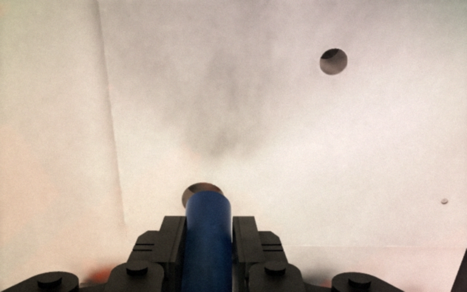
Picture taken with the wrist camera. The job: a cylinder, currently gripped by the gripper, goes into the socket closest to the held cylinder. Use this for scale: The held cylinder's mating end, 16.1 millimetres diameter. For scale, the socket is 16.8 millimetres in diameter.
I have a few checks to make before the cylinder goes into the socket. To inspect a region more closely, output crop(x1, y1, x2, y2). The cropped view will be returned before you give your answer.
crop(50, 12, 330, 292)
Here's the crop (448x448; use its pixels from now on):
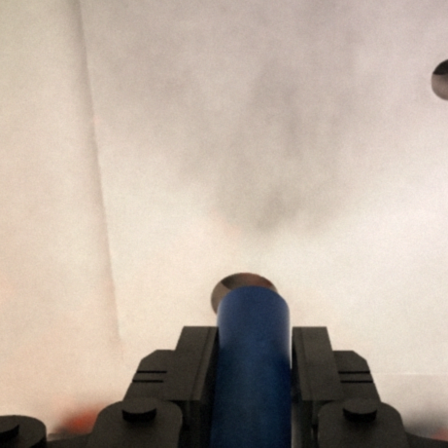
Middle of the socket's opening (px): (245, 301)
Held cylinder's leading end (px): (253, 311)
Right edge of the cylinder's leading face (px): (290, 313)
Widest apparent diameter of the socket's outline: 68 px
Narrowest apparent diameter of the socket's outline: 54 px
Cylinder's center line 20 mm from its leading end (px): (250, 380)
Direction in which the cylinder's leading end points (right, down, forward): [-0.01, -0.58, 0.82]
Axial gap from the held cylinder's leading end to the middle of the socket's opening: 17.2 mm
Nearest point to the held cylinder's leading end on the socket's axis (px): (242, 348)
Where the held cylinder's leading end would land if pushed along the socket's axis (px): (255, 265)
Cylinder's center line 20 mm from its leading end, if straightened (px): (250, 375)
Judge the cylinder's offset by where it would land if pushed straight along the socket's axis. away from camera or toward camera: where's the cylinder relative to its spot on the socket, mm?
toward camera, 10.7 mm
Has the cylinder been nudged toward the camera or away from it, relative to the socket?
Toward it
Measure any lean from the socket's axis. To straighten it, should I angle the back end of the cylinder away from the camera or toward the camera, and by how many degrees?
Toward the camera, 3 degrees
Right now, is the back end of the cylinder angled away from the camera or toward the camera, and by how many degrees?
Away from the camera, 3 degrees
